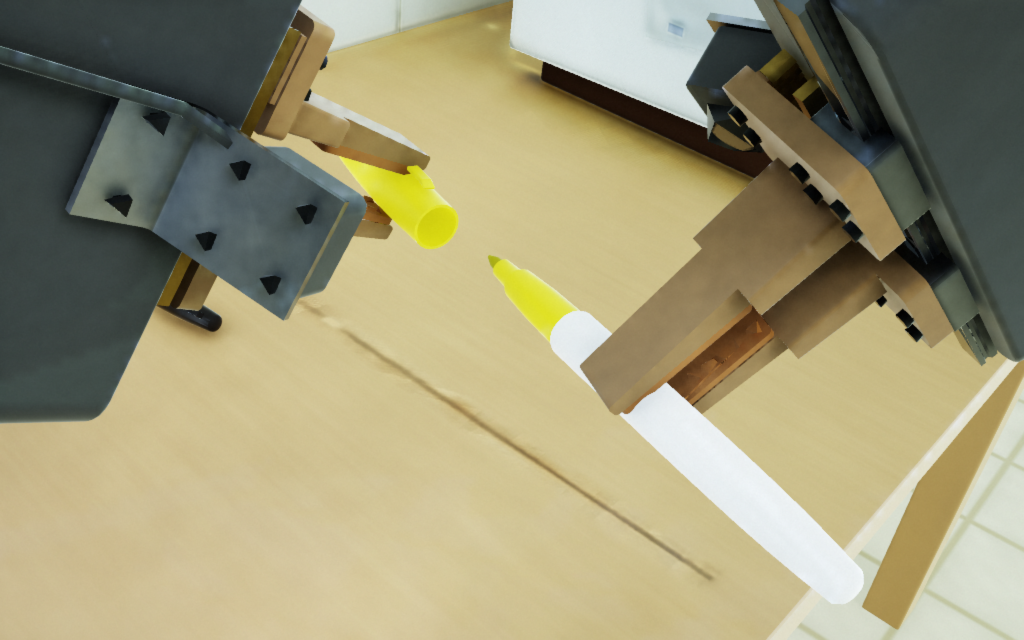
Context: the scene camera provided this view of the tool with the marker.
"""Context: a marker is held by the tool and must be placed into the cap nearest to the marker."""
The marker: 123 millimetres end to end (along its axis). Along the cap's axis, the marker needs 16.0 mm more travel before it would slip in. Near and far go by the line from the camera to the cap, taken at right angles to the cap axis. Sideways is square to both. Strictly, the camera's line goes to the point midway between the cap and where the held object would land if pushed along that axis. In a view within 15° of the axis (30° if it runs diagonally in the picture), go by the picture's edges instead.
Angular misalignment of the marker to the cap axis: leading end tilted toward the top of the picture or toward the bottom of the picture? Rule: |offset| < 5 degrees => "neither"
neither

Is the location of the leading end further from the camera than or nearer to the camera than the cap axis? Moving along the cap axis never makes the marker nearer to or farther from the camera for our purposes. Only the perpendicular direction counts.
Further

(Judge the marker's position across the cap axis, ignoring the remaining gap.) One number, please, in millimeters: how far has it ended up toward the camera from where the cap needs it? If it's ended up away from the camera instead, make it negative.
-5.7 mm

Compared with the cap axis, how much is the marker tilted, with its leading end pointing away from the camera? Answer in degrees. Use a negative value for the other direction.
0
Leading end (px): (489, 256)
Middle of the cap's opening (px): (436, 227)
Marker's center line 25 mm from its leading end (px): (543, 306)
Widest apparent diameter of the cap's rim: 44 px
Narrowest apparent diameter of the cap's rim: 33 px
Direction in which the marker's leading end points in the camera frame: [-0.54, -0.52, 0.66]
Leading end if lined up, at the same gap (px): (467, 256)
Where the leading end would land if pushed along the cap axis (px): (458, 227)
